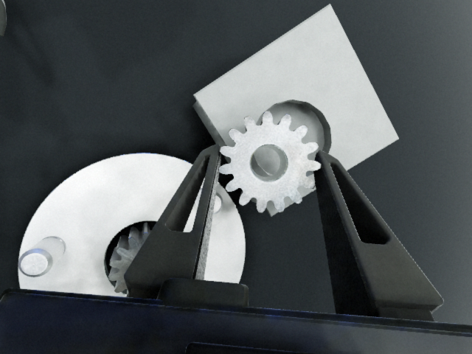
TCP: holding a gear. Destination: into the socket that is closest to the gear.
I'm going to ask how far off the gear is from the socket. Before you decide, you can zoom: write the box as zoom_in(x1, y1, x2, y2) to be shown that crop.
zoom_in(150, 30, 360, 240)
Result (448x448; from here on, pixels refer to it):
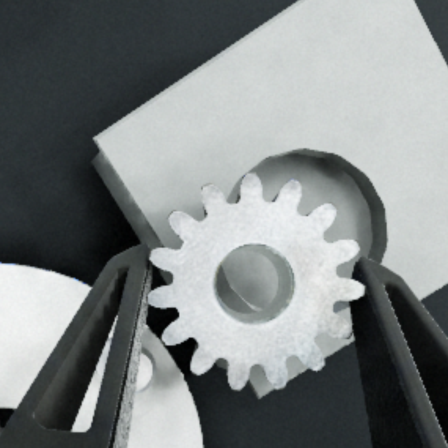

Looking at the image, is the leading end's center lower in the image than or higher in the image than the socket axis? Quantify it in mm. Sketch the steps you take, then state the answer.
Leading end at (246, 282), socket at (302, 238)
Gap along the axis ≈ 16.8 mm
Pushed straight in, it lands at (238, 274)
Its miss has a component of 36.8 px down in the image
Scale that way ≈ 3.78 px/mm
Offset = 36.8 / 3.78 = 9.7 mm
Answer: lower, 9.7 mm

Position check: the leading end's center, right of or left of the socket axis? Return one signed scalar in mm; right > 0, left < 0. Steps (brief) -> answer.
Leading end at (246, 282), socket at (302, 238)
Gap along the axis ≈ 16.8 mm
Pushed straight in, it lands at (238, 274)
Its miss has a component of 63.2 px left
Scale that way ≈ 3.74 px/mm
Offset = 63.2 / 3.74 = 16.9 mm
Answer: -16.9

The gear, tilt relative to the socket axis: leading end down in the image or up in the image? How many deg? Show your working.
Leading end at (246, 282)
20 mm back along its center line: (252, 283)
If it were straight, that would be at (260, 294)
The difference has a component of 10.5 px up in the image
At about 4.93 px/mm, that's 10.5 / 4.93 = 2.1 mm
Its back end leans asin(2.1 / 20) = 6° that way, so its leading end points down in the image
Answer: down, 6 degrees

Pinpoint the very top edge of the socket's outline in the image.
(305, 148)

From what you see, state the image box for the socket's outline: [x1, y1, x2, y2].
[216, 149, 386, 321]

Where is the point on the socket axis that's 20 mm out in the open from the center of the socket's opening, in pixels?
(323, 241)

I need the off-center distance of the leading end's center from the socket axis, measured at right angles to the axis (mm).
19.5 mm
